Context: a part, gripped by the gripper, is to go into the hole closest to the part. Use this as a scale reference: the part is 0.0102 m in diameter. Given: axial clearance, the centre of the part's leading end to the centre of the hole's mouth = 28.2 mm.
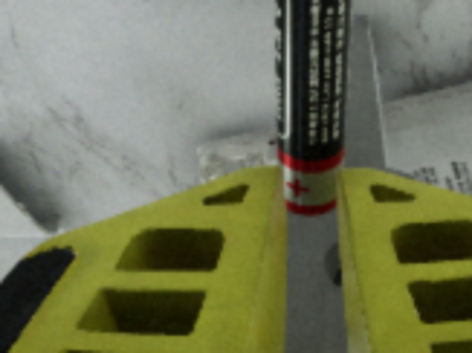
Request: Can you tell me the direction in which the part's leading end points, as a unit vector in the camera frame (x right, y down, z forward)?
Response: [-0.01, 0.87, 0.50]
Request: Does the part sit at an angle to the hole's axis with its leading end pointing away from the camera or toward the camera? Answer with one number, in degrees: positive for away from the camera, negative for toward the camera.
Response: -11
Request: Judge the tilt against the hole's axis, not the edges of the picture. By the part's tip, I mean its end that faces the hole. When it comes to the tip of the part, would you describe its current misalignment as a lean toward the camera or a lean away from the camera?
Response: Toward
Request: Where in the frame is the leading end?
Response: [309, 200]
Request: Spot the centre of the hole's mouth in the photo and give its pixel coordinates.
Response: [351, 261]
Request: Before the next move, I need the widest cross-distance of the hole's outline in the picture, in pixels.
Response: 57 px
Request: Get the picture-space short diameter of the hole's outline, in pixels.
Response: 49 px
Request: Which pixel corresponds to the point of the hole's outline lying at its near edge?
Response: [360, 285]
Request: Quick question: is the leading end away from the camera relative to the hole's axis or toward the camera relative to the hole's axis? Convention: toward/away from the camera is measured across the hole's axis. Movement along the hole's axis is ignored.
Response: toward
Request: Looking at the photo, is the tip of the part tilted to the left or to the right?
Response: To the left.
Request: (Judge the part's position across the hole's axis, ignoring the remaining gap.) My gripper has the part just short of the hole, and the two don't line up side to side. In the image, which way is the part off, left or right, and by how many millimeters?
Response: Left, 3.0 mm
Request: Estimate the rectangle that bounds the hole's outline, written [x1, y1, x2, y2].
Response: [323, 237, 379, 287]
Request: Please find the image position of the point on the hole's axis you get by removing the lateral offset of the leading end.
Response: [323, 185]
